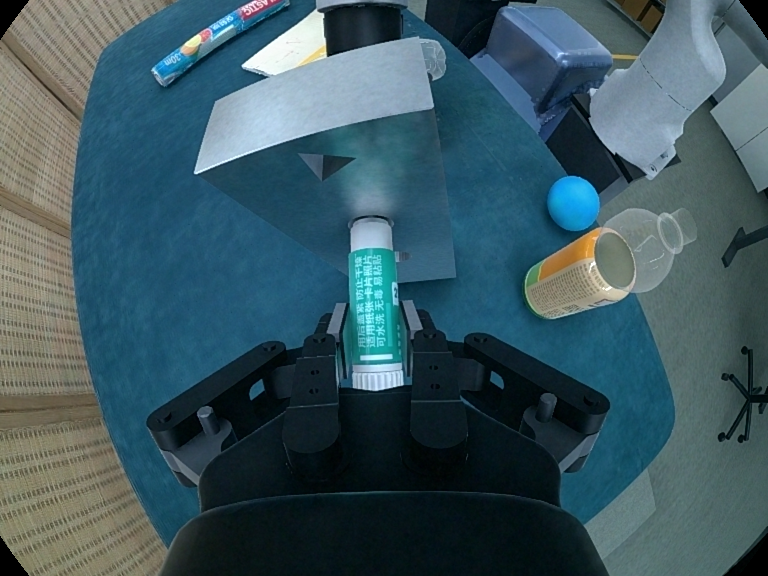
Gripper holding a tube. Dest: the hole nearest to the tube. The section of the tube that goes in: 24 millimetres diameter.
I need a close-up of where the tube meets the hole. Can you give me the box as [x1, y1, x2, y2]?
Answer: [250, 150, 480, 380]
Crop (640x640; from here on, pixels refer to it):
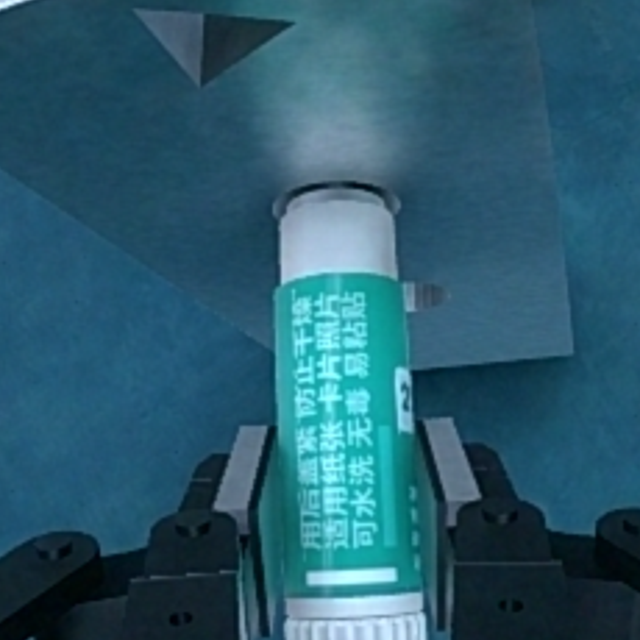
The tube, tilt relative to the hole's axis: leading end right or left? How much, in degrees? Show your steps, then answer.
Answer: Leading end at (335,207)
50 mm back along its center line: (347,472)
If it were straight, that would be at (345,471)
The difference has a component of 2.1 px right
At about 5.68 px/mm, that's 2.1 / 5.68 = 0.4 mm
Its tail end leans asin(0.4 / 50) = 0° that way
Answer: 0 deg
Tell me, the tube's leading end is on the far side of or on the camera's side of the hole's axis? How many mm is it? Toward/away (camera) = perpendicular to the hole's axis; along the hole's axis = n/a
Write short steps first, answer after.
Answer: Leading end at (335,207), hole at (336,208)
Gap along the axis ≈ 1.5 mm
Pushed straight in, it lands at (335,200)
Its miss has a component of 8.4 px towards the camera
Scale that way ≈ 2.1 px/mm
Offset = 8.4 / 2.1 = 4.0 mm
Answer: Camera's side, 4.0 mm
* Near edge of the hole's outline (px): (335,181)
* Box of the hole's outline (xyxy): [272, 181, 400, 232]
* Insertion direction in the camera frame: [-0.04, -0.98, 0.21]
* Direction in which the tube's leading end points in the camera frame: [-0.05, -0.98, 0.19]
